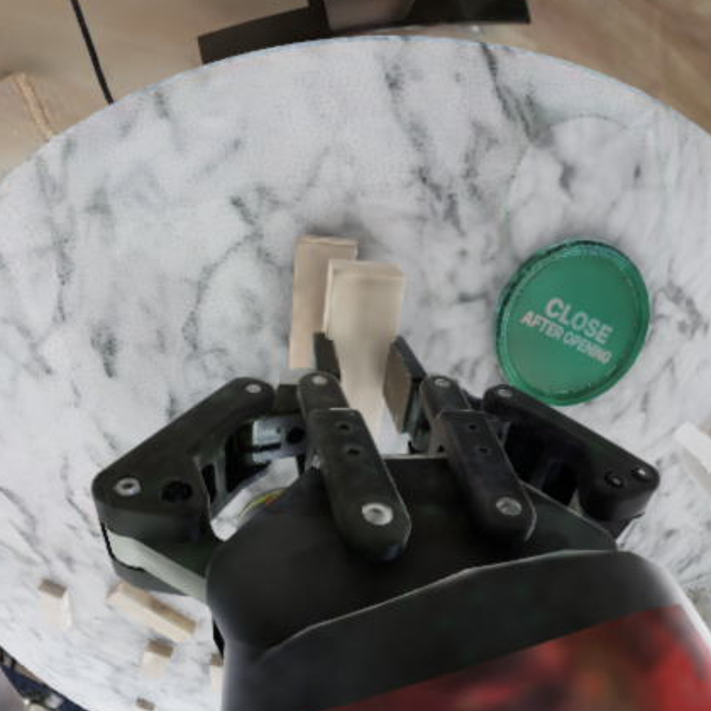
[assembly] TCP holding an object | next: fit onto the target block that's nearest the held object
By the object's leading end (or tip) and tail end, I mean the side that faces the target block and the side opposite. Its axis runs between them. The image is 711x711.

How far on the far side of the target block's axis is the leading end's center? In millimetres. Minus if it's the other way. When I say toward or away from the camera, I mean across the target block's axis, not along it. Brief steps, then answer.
Leading end at (351, 353), target block at (319, 329)
Gap along the axis ≈ 18.6 mm
Pushed straight on, it lands at (351, 334)
Its miss has a component of 2.8 px away from the camera
Scale that way ≈ 2.14 px/mm
Offset = 2.8 / 2.14 = 1.3 mm
So: +1.3
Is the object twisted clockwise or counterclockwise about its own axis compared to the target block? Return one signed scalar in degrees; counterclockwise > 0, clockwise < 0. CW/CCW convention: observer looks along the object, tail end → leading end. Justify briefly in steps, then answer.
Across its leading end, its midline runs from (320, 351) to (382, 354)
Matched to the target block, that would run from (320, 352) to (382, 354)
So it's rolled about 0°
So: 0
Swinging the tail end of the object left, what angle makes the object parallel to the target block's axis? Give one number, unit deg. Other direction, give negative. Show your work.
Leading end at (351, 353)
10 mm back along its center line: (355, 365)
If it were straight, that would be at (352, 364)
The difference has a component of 3.5 px right
At about 2.67 px/mm, that's 3.5 / 2.67 = 1.3 mm
Its tail end leans asin(1.3 / 10) = 7° that way, so its leading end points left
So: +7
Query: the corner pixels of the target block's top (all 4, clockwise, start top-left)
(294, 240), (358, 245), (340, 407), (285, 401)
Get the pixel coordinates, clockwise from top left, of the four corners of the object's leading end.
(328, 258), (396, 262), (369, 430), (312, 429)
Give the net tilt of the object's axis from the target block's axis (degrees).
8
